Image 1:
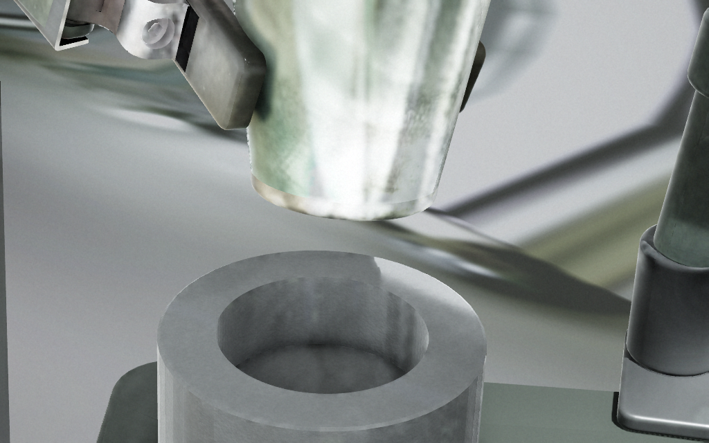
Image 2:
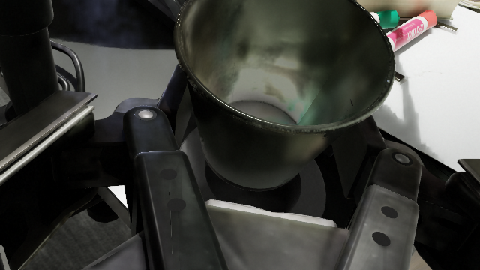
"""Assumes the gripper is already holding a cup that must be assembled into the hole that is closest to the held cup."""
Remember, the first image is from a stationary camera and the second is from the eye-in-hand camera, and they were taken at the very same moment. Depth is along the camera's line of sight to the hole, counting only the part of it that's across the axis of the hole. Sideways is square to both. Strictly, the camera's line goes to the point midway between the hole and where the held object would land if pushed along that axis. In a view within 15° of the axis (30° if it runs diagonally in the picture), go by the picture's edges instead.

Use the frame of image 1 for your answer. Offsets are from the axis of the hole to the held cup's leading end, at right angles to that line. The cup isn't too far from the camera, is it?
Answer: Yes, it is.
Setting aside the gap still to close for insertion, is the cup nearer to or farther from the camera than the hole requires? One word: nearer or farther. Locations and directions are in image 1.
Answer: farther
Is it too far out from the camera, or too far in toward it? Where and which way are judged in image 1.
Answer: Too far out from the camera, 13.8 mm.
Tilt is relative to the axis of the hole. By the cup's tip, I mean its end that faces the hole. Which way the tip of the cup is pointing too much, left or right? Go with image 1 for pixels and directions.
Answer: It points too much to the left.
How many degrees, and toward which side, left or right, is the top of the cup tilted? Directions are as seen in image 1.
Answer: 2 degrees, right
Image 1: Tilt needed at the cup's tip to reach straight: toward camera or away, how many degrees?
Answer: Away, 11°
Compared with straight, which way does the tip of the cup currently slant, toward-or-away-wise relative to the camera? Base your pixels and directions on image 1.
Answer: Toward the camera
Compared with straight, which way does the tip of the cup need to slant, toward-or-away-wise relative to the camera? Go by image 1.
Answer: Away from the camera
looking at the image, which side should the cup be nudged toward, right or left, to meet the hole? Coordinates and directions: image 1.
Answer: left
